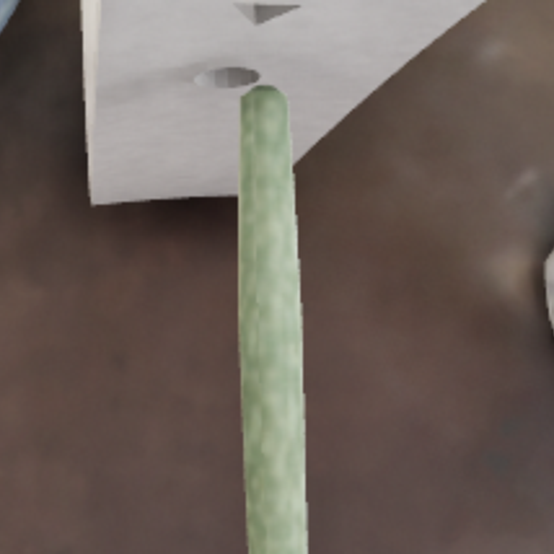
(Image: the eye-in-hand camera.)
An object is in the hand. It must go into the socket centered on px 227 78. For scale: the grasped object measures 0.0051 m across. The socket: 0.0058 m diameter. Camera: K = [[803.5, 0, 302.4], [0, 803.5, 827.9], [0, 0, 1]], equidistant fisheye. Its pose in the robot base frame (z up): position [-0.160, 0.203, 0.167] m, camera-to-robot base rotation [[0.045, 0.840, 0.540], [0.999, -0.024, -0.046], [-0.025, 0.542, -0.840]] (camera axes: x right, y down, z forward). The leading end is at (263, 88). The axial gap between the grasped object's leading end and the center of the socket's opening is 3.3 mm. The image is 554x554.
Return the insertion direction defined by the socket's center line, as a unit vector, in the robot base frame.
[-1.00, 0.00, 0.00]
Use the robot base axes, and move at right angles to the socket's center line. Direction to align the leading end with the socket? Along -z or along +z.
-z
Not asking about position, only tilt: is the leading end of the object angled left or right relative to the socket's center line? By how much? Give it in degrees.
right, 1°
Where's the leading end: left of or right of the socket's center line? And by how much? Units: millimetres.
right, 3.0 mm
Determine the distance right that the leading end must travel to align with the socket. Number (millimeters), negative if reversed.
-3.0
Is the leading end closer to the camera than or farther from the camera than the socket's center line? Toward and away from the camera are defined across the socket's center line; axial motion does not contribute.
closer
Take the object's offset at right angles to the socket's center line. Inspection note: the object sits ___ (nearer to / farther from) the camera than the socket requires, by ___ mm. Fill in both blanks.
Nearer to, 5.3 mm
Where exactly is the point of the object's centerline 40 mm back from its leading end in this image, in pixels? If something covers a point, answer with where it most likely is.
(276, 525)
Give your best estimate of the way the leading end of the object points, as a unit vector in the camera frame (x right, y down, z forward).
[-0.02, -0.84, -0.53]
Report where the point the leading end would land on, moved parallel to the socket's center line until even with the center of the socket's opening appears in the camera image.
(261, 56)
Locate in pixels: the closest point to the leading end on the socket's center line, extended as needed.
(229, 108)
